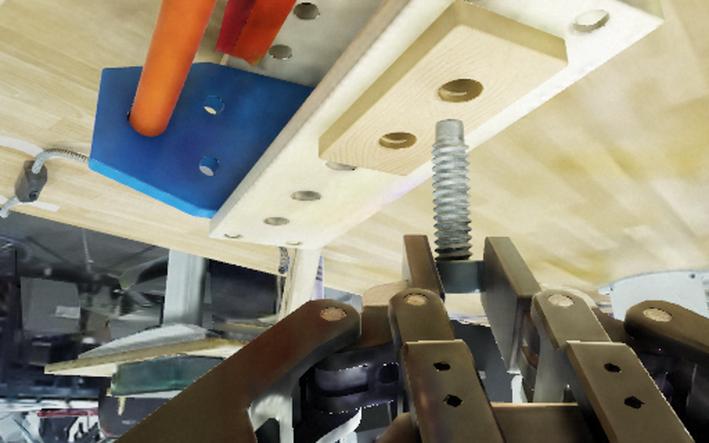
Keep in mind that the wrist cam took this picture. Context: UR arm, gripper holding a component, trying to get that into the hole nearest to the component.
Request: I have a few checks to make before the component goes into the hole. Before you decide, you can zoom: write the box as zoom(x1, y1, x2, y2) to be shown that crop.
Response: zoom(300, 30, 530, 260)
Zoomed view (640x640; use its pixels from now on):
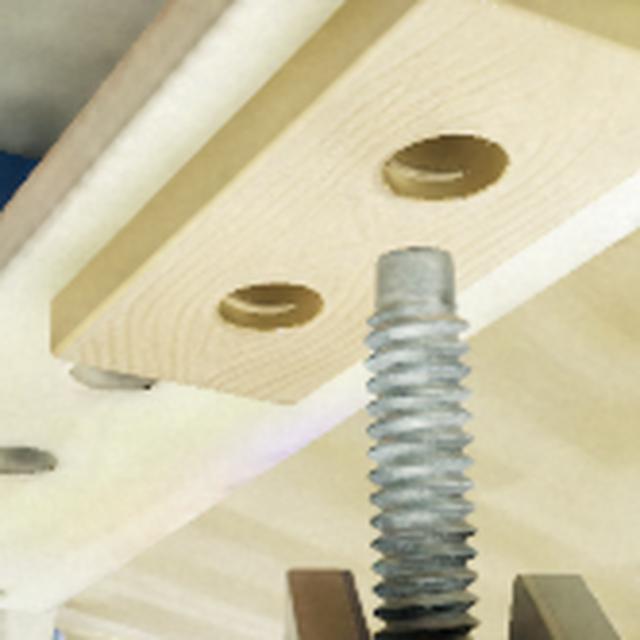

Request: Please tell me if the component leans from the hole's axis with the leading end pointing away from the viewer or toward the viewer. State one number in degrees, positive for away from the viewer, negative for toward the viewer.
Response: -15

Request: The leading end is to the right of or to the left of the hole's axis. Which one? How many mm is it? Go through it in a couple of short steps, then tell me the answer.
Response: Leading end at (414, 254), hole at (445, 170)
Gap along the axis ≈ 10.2 mm
Pushed straight in, it lands at (407, 172)
Its miss has a component of 38.5 px to the left
Scale that way ≈ 9.28 px/mm
Offset = 38.5 / 9.28 = 4.1 mm
Answer: 4.1 mm left
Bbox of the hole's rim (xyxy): [383, 135, 509, 202]
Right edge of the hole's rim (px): (509, 162)
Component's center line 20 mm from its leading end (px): (420, 438)
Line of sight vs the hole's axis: 59°
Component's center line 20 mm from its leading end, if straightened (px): (428, 425)
